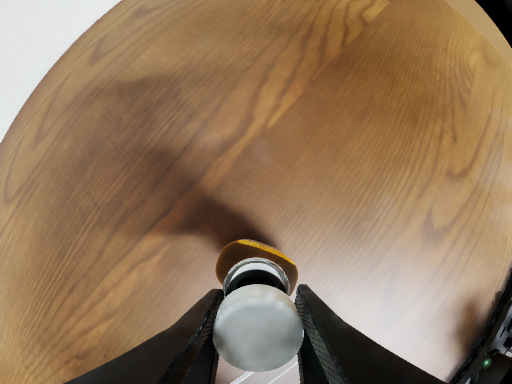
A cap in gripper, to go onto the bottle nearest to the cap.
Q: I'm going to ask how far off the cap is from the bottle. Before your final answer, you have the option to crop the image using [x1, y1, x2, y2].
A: [180, 214, 350, 384]
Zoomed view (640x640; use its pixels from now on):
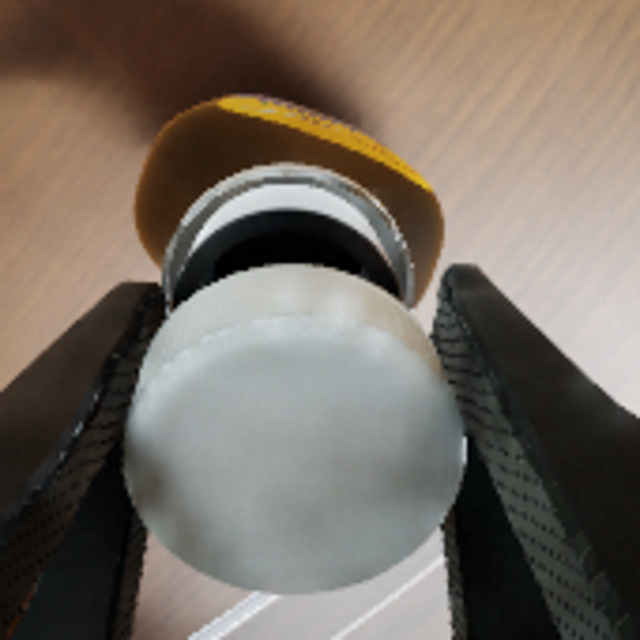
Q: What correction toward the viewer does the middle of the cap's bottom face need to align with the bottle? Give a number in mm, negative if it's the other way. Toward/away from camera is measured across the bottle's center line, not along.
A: +7.2
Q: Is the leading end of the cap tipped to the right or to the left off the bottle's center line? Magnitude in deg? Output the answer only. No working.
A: left, 1°
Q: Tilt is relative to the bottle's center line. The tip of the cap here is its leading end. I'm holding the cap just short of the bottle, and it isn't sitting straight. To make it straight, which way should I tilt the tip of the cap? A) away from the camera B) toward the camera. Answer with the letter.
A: A
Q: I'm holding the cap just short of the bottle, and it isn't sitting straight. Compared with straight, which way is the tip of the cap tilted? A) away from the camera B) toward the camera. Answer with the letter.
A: B
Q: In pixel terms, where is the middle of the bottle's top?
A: (286, 320)
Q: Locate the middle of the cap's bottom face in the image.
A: (291, 404)
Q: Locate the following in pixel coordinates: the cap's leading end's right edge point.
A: (443, 400)
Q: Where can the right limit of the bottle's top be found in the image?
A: (405, 319)
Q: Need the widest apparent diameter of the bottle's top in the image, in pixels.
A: 235 px
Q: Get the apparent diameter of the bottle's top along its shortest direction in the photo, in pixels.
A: 215 px
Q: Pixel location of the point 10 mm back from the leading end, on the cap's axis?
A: (293, 451)
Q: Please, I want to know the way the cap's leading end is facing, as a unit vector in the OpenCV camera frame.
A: [-0.01, 0.09, 1.00]
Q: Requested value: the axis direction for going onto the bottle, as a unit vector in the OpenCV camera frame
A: [0.01, 0.16, 0.99]
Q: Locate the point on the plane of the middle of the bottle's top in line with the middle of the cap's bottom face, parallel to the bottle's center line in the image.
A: (291, 382)
